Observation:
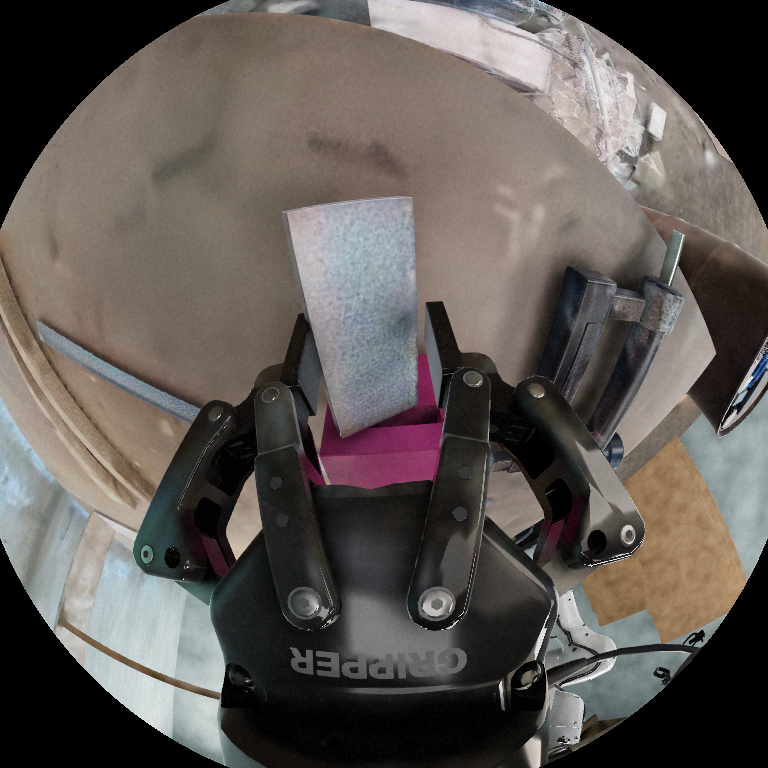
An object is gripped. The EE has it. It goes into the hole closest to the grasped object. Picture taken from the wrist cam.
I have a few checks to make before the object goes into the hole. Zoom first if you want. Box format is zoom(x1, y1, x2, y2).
zoom(230, 140, 570, 480)
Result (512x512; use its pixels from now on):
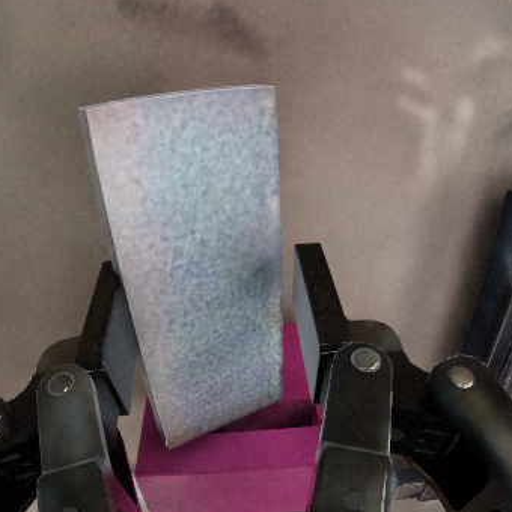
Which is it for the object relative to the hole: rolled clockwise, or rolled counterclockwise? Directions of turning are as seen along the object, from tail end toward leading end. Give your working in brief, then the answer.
Across its leading end, its midline runs from (164, 443) to (277, 392)
Matched to the hole, that would run from (159, 421) to (287, 412)
So it's rolled about 27° counterclockwise
So: Counterclockwise
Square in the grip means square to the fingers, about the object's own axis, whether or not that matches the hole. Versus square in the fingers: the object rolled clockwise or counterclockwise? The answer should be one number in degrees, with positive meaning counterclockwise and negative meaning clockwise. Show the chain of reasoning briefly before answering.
Across its leading end, its midline runs from (164, 443) to (277, 392)
Square in the fingers, that would run from (159, 421) to (287, 412)
So it's rolled about 27° counterclockwise
So: 27
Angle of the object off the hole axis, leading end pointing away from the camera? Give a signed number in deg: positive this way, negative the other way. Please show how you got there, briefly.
Leading end at (223, 417)
50 mm back along its center line: (208, 297)
If it were straight, that would be at (208, 297)
The difference has a component of 0.4 px toward the camera
At about 1.77 px/mm, that's 0.4 / 1.77 = 0.2 mm
Its tail end leans asin(0.2 / 50) = 0° that way
So: 0
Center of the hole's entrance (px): (245, 417)
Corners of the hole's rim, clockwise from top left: (175, 408), (314, 398), (320, 425), (172, 436)
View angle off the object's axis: 43 deg
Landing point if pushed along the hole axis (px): (223, 419)
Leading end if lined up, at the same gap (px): (245, 415)
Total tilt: 0 deg
